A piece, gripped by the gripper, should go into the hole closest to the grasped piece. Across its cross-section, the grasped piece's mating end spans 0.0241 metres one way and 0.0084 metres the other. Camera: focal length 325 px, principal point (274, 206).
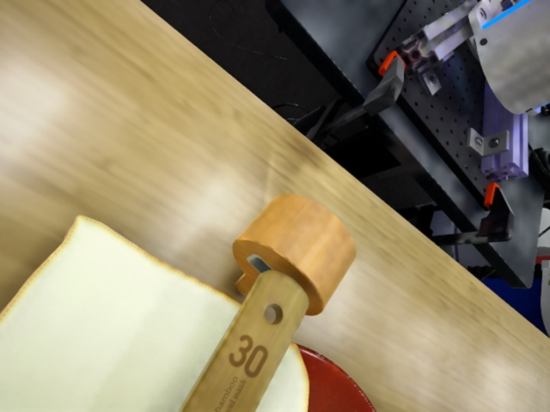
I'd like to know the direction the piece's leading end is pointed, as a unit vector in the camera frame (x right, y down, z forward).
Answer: [0.50, -0.72, 0.48]

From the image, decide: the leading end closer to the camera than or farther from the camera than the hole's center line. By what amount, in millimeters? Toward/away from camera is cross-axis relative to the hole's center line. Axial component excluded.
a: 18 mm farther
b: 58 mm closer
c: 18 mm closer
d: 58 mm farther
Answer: c

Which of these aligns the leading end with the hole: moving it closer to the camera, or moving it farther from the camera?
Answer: farther

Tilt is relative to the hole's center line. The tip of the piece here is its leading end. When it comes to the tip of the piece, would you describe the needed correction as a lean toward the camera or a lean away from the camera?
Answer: Away

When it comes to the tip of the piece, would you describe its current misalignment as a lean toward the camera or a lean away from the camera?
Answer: Toward

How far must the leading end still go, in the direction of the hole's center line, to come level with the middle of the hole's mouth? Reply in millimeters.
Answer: 3 mm

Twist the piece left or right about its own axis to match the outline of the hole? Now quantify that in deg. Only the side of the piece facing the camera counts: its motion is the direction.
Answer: right, 4°

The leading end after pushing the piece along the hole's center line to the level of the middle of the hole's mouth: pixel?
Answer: (293, 274)

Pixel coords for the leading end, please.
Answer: (289, 279)

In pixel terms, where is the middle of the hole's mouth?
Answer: (274, 279)

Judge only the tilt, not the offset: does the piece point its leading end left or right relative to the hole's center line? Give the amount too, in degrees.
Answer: left, 6°

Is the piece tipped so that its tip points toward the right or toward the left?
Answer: Its tip points toward the left.

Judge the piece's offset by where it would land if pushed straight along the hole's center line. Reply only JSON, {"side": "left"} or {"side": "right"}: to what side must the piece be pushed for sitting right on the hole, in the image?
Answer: {"side": "left"}
